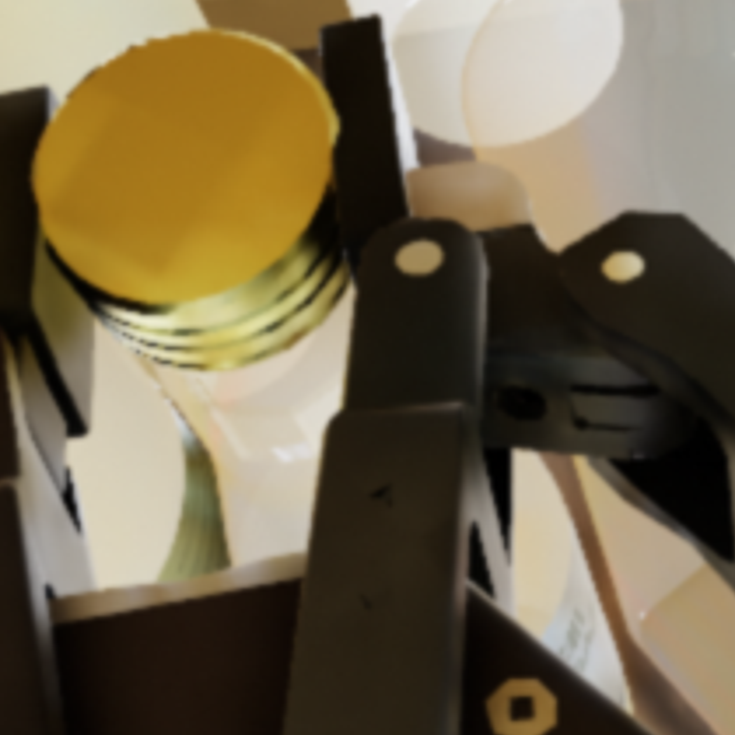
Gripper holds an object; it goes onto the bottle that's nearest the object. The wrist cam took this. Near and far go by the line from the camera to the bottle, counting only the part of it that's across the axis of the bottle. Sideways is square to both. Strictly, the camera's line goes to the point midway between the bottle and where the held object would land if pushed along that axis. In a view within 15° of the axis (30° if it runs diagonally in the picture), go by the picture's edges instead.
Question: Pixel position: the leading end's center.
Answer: [220, 231]

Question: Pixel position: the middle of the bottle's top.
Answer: [270, 315]

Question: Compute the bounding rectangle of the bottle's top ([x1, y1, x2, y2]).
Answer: [149, 210, 395, 430]

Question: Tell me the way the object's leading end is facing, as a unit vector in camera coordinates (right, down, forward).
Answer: [0.18, 0.47, 0.87]

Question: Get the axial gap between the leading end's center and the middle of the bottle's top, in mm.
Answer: 22.6

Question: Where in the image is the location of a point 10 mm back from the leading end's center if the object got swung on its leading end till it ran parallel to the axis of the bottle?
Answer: [193, 182]

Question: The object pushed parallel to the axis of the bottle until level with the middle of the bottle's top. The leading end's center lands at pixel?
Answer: [275, 328]

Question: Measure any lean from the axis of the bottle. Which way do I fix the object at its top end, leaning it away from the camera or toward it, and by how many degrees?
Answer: Away from the camera, 10°

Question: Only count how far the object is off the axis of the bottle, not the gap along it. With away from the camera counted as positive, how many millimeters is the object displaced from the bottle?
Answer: -2.0 mm

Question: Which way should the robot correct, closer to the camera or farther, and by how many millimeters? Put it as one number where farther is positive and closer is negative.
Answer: +2.0 mm
